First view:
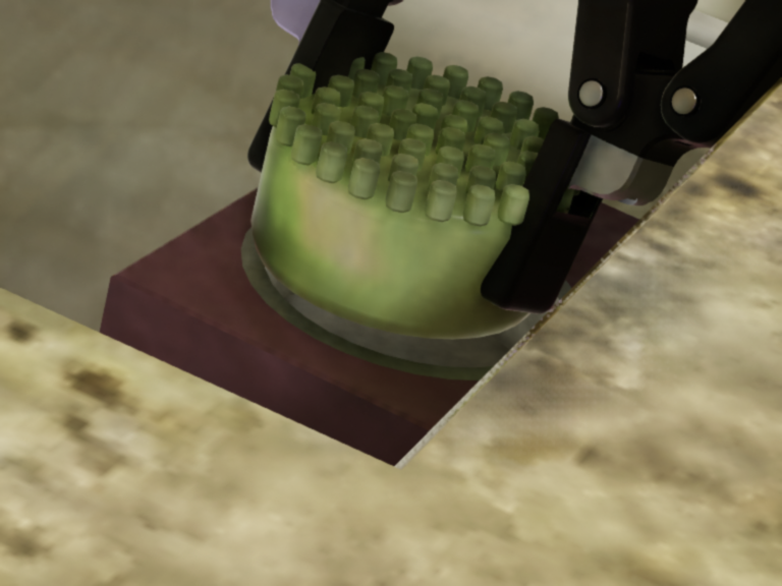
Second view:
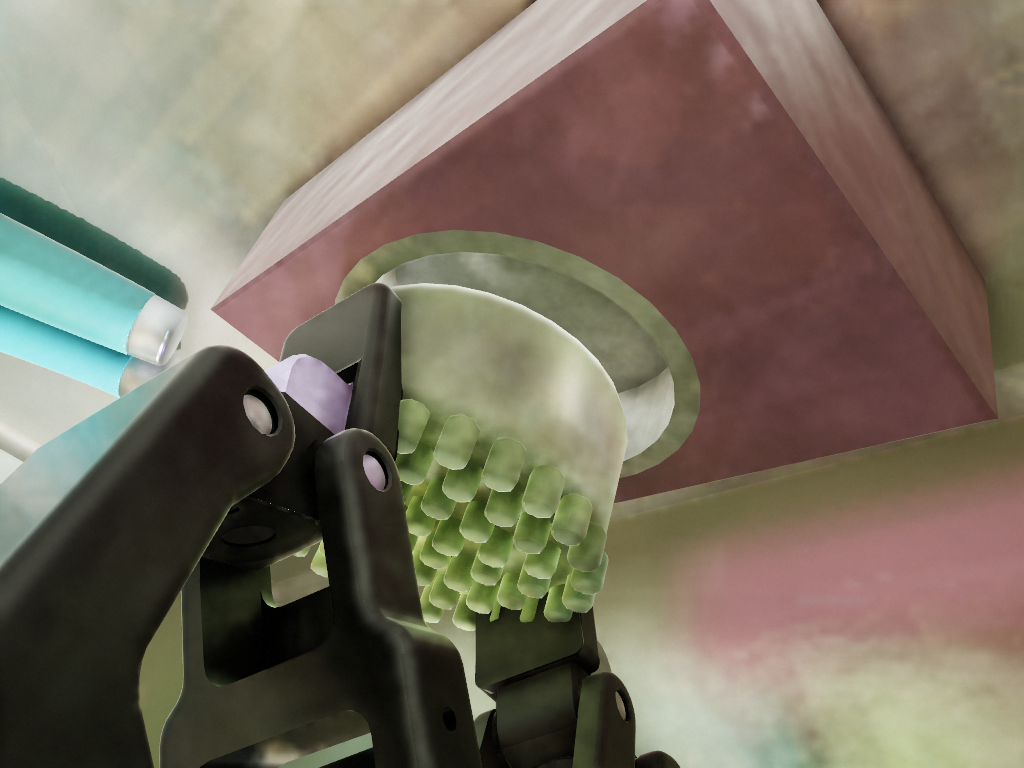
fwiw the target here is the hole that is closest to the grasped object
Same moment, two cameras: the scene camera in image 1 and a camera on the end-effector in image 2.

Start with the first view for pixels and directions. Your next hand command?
Shift the grasped object 4.5 mm to the right and 4.4 mm further from the camera. Then guide it straight in.
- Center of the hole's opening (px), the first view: [414, 283]
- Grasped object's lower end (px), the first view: [394, 271]
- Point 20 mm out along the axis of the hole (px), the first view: [436, 199]
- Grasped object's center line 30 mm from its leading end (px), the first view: [427, 139]
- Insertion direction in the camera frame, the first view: [-0.22, 0.85, 0.48]
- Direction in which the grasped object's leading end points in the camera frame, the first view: [-0.22, 0.86, 0.45]
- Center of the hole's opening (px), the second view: [510, 376]
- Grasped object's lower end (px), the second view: [474, 391]
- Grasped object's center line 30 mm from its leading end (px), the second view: [423, 523]
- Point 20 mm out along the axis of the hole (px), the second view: [480, 460]
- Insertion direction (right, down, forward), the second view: [0.27, -0.76, 0.59]
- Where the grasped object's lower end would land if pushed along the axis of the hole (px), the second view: [480, 376]
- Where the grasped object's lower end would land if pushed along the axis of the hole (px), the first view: [389, 287]
